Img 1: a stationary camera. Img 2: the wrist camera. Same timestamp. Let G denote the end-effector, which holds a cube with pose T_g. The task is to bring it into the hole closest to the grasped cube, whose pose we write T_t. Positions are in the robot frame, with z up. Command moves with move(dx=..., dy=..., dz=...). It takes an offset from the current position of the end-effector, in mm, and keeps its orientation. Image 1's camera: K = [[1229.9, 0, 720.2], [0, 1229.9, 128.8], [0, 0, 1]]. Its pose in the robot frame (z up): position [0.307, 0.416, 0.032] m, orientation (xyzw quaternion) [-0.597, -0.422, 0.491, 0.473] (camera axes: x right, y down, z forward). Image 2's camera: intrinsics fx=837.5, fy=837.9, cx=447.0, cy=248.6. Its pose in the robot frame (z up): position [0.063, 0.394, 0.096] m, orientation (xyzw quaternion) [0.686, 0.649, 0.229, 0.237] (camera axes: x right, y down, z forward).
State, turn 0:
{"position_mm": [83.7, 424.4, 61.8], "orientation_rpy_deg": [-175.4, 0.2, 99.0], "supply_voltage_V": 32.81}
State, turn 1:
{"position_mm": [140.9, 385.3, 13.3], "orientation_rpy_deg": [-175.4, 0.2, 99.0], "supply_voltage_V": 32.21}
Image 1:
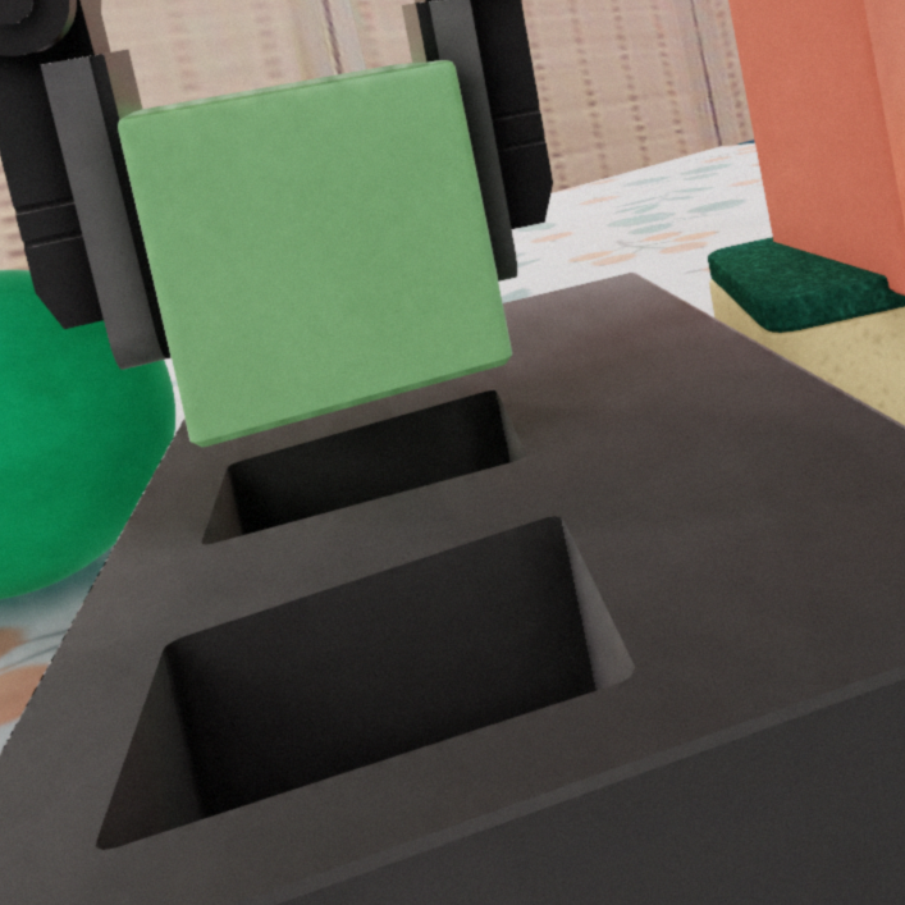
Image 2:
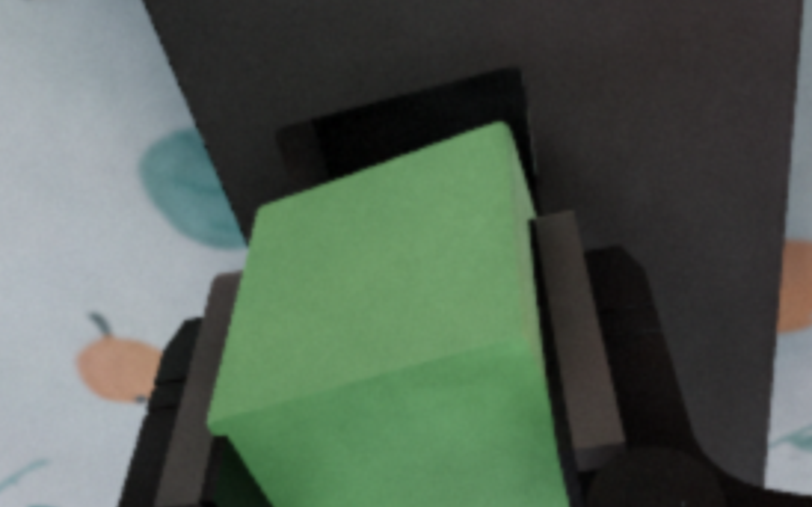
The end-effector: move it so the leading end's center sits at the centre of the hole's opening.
move(dx=-1.7, dy=0.4, dz=-12.4)
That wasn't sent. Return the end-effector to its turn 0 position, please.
move(dx=-57.2, dy=39.1, dz=48.5)
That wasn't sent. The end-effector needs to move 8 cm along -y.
move(dx=0.0, dy=-80.0, dz=0.0)
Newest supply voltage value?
32.21 V
